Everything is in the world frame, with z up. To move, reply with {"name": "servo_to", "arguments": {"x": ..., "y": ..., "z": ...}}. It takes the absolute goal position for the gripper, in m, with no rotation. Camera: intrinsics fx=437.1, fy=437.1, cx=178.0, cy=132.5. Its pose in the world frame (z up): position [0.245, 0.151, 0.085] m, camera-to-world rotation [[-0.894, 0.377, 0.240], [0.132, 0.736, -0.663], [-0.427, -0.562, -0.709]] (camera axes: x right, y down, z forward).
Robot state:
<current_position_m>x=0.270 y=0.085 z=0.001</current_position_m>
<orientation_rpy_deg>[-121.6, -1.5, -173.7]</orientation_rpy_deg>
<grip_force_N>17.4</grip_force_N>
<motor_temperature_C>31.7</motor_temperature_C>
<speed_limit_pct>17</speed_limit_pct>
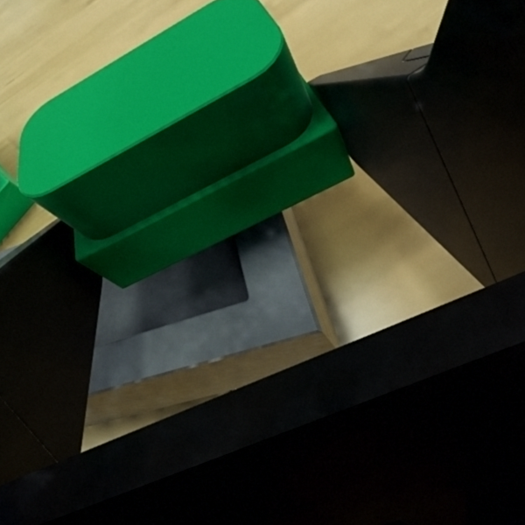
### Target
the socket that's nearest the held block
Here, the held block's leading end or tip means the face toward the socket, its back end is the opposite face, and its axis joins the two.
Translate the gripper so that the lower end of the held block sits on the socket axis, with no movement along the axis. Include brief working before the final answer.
Now at x=0.270 y=0.085 z=0.001
Move by x=0.032 y=0.012 z=0.000
x: 0.270 + 0.032 = 0.302
y: 0.085 + 0.012 = 0.097
z: 0.001 + 0.000 = 0.001
Final answer: {"name": "servo_to", "arguments": {"x": 0.302, "y": 0.097, "z": 0.001}}

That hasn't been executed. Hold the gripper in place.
{"name": "servo_to", "arguments": {"x": 0.270, "y": 0.085, "z": 0.001}}
